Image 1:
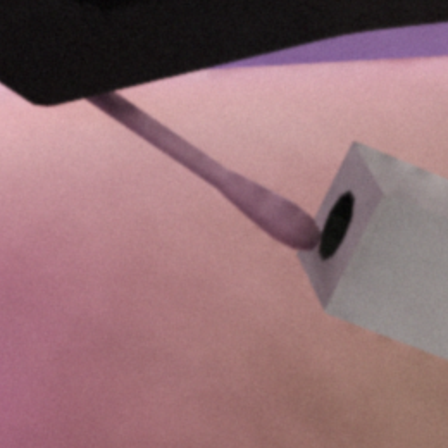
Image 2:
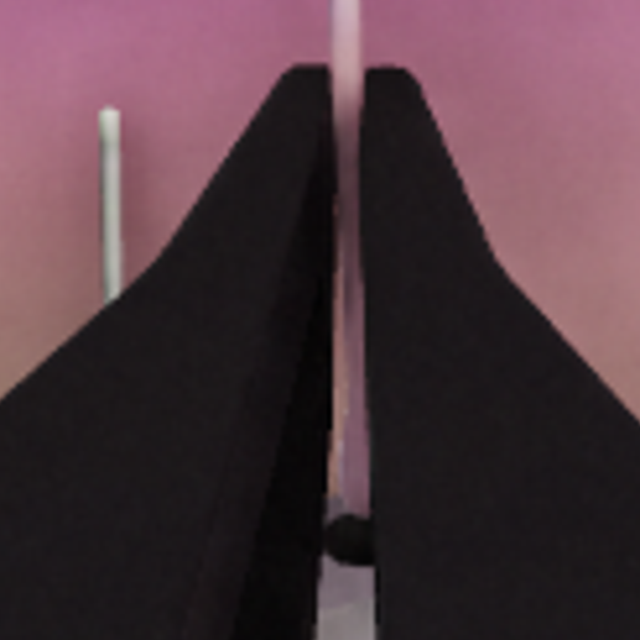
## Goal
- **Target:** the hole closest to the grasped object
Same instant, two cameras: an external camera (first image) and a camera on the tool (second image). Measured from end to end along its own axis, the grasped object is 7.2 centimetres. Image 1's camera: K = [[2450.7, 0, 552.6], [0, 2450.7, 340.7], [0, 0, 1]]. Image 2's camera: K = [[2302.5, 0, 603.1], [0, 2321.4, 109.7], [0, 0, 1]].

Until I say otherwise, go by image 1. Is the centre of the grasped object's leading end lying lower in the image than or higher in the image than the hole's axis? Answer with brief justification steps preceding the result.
Leading end at [316, 243], hole at [336, 225]
Gap along the axis ≈ 0.6 mm
Pushed straight in, it lands at [321, 245]
Its miss has a component of 24.0 px toward the bottom of the picture
Scale that way ≈ 9.75 px/mm
Offset = 24.0 / 9.75 = 2.5 mm
Final answer: lower

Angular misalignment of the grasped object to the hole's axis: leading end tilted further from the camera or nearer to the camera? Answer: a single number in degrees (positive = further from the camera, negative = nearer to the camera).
+10

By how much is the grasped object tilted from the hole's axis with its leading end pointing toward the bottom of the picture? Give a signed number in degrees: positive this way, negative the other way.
+12

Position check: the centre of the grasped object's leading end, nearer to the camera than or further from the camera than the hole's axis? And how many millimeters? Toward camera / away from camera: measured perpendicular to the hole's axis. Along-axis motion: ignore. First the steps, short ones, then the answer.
Image 1: leading end at [316, 243], hole at [336, 225]
Image 2: leading end at [365, 509], hole at [364, 538]
Let g be the gap along the axis, d the offset away from image 1's camera, and s the offset downward in image 1
s ≈ 2.5 mm
In image 1 it looks 1.2 mm out along the axis: 0.95 g + 0.33 d = 1.2
In image 2 it looks 0.1 mm across the axis (right is positive): 0.8 d - 0.6 s = 0.1
Solving: g = 0.6 mm, d = 2.0 mm
Final answer: 2.0 mm further
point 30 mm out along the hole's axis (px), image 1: [63, 117]
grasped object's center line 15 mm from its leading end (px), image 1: [206, 167]
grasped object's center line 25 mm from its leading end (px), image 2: [356, 302]
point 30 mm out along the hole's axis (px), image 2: [356, 218]
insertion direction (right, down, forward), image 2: [-0.03, 0.89, 0.46]
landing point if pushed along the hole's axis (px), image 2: [365, 515]
